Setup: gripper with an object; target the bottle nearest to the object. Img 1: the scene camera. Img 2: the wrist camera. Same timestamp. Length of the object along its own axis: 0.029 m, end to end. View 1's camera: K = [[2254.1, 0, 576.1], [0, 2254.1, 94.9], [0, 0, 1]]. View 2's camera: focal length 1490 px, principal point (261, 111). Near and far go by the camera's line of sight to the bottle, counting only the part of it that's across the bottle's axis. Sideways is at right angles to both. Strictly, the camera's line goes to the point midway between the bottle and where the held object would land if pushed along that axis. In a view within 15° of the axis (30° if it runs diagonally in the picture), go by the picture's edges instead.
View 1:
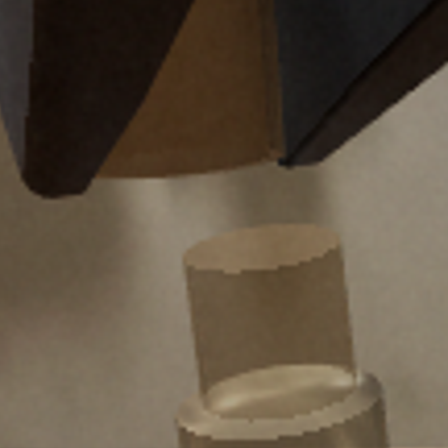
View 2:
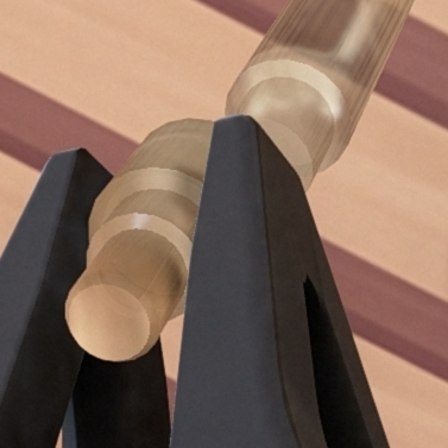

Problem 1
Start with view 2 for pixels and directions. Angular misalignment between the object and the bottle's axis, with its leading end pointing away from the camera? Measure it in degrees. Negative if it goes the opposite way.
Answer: 6
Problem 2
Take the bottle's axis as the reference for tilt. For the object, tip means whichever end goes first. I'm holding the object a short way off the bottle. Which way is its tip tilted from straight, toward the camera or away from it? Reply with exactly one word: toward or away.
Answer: away
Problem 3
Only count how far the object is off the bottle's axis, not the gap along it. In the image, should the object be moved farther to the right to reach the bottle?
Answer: Yes
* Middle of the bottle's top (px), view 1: (262, 247)
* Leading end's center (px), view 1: (178, 162)
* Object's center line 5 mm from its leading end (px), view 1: (172, 86)
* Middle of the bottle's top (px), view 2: (262, 165)
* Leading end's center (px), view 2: (198, 185)
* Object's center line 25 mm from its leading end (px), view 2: (123, 300)
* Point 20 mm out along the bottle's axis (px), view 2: (204, 266)
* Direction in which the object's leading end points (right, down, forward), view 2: [0.21, -0.33, 0.92]
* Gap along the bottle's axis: 6 mm
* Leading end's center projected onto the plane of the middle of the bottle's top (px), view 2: (217, 156)
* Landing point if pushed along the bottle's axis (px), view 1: (190, 255)
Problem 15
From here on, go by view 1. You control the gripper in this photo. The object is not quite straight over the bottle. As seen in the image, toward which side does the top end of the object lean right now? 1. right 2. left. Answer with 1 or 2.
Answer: 1
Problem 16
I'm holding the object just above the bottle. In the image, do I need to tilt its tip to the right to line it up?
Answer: Yes
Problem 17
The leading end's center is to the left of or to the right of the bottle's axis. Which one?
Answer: Left
